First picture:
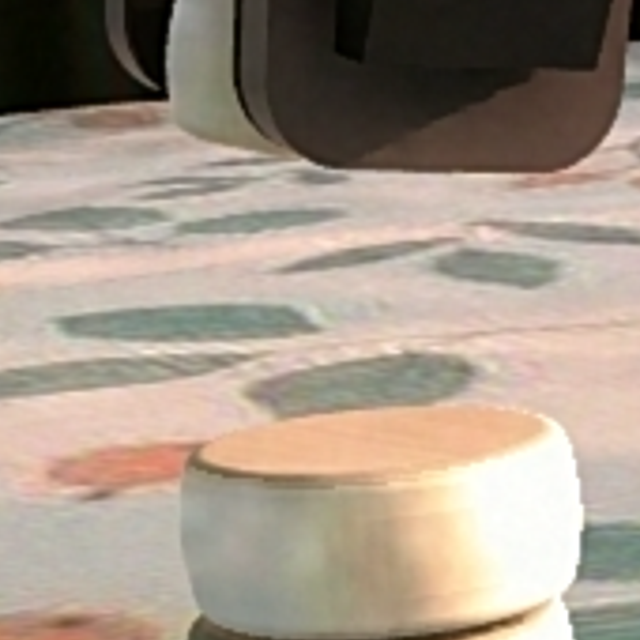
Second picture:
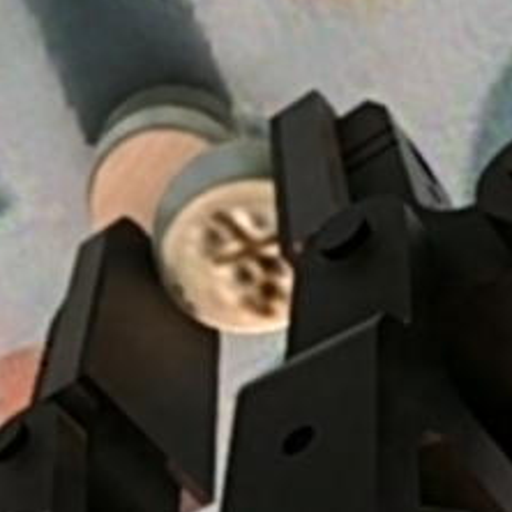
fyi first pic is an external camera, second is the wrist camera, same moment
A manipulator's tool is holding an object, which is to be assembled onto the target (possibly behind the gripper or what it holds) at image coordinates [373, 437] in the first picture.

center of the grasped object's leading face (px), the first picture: (357, 150)
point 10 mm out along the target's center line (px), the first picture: (358, 272)
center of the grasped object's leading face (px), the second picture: (246, 217)
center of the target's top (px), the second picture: (165, 201)
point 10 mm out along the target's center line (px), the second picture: (160, 224)
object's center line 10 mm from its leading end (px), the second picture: (250, 258)
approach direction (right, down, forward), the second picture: [-0.04, -0.29, 0.96]
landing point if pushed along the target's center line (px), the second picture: (246, 180)
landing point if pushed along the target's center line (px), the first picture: (379, 404)
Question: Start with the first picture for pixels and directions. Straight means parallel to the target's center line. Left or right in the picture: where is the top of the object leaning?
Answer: Right
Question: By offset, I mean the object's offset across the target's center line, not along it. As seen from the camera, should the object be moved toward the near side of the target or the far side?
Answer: near
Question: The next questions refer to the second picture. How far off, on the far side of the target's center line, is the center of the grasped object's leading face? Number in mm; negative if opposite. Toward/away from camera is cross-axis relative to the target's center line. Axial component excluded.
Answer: -4
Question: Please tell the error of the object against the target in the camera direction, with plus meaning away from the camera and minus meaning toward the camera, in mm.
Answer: -4 mm
